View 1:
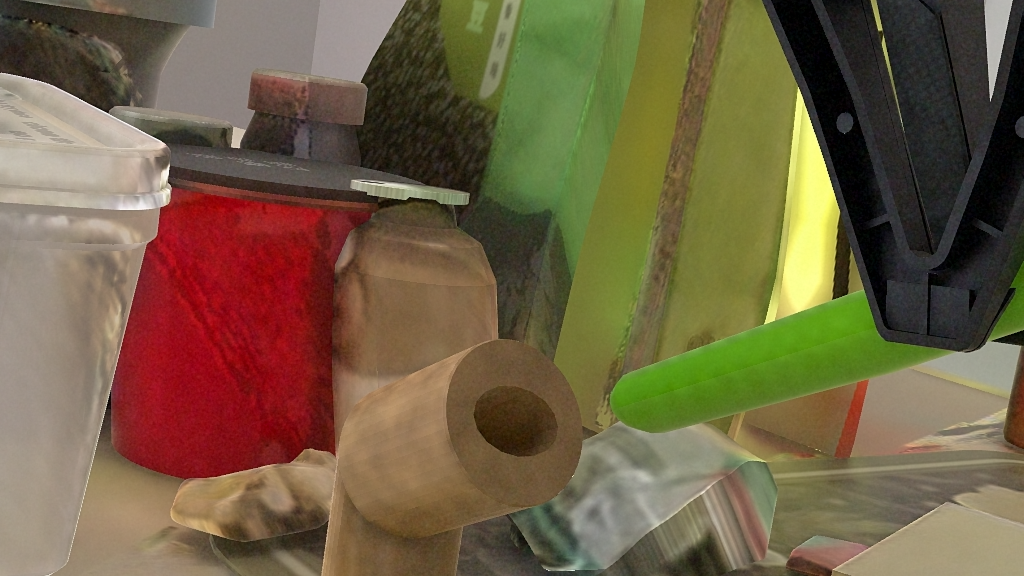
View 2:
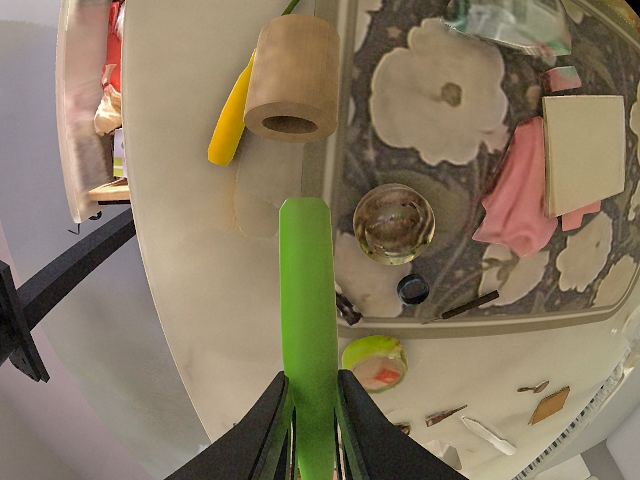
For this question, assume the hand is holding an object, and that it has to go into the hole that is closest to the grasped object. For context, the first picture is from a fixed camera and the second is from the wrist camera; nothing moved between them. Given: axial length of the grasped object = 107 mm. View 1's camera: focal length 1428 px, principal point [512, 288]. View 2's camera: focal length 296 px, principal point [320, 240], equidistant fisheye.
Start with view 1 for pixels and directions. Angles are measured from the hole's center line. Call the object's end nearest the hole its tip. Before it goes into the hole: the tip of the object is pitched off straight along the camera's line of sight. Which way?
Toward the lens

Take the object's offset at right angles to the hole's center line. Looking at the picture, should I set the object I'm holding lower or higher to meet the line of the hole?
higher

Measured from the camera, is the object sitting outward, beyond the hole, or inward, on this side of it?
Outward

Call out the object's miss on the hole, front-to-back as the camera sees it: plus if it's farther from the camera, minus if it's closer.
+5.6 mm
